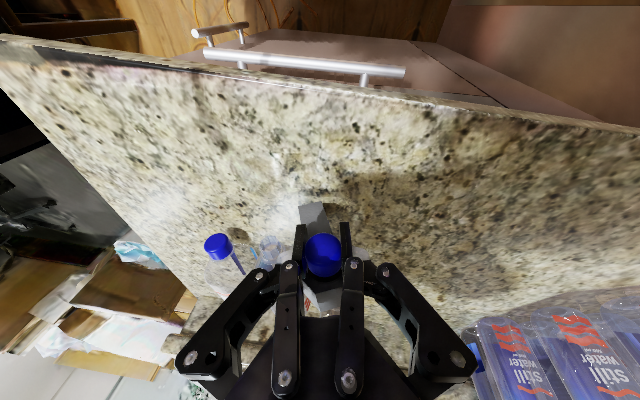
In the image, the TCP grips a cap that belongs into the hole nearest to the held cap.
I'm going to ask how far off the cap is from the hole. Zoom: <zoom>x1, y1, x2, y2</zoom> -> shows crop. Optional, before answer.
<zoom>270, 210, 370, 310</zoom>
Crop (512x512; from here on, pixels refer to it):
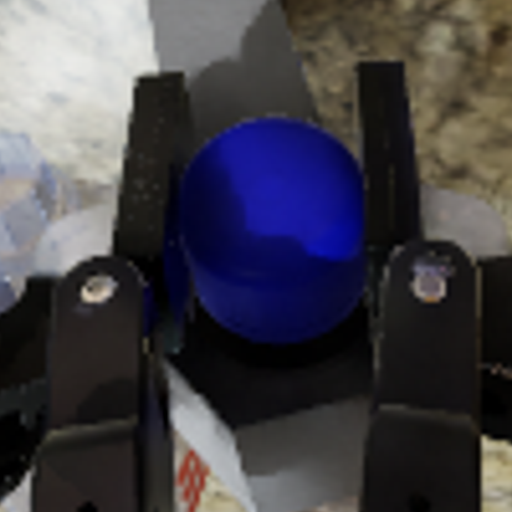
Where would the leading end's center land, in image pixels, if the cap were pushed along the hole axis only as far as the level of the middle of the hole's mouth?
(282, 263)
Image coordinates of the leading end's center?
(281, 256)
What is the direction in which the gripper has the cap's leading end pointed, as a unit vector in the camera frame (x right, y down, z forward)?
[0.11, 0.71, 0.70]
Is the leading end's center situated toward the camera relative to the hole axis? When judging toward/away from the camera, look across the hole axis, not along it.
no
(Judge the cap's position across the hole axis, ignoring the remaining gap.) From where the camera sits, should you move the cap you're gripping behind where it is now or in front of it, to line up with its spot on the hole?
In front
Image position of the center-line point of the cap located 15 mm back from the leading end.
(272, 207)
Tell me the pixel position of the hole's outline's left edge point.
(182, 290)
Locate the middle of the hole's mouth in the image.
(283, 271)
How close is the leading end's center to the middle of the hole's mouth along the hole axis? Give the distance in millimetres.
1.9 mm
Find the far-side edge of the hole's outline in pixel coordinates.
(268, 187)
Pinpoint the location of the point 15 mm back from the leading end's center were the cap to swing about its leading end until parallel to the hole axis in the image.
(272, 204)
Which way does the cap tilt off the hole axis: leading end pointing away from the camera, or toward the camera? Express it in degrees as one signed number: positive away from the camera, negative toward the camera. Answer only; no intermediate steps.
+1.9
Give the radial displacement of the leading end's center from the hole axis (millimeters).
1.5
